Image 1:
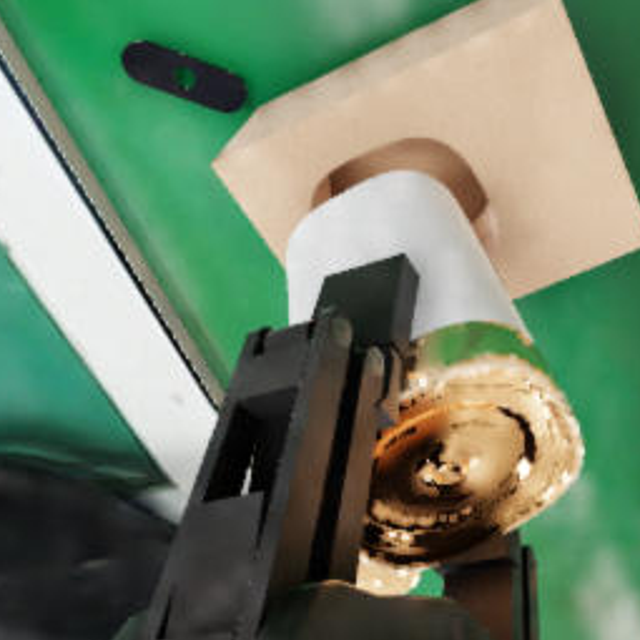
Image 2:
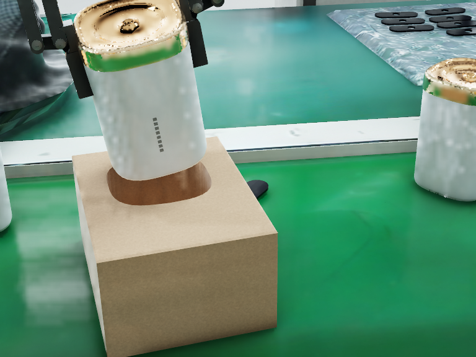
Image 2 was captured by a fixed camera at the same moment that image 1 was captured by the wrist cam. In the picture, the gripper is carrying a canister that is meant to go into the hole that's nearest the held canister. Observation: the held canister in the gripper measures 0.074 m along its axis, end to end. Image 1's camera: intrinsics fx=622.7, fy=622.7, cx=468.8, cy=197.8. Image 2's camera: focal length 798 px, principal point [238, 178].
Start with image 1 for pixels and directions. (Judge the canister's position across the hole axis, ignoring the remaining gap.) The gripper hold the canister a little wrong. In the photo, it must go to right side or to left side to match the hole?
Right side

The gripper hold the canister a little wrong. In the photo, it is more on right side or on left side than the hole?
Left side

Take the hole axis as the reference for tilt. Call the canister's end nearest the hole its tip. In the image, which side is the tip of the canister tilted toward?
Left

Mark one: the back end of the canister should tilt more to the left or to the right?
left

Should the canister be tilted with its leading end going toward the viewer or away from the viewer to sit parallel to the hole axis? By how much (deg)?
Away, 1 deg

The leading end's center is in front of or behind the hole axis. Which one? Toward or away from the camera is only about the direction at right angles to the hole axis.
Behind
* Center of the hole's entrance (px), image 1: [405, 225]
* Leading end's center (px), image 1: [386, 253]
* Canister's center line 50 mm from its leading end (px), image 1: [425, 381]
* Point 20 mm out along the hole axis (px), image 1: [402, 259]
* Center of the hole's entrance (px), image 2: [158, 178]
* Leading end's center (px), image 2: [157, 148]
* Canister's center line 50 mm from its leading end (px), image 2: [138, 65]
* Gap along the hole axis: 0.015 m
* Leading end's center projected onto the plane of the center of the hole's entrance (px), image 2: [158, 174]
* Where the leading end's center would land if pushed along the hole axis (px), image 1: [390, 228]
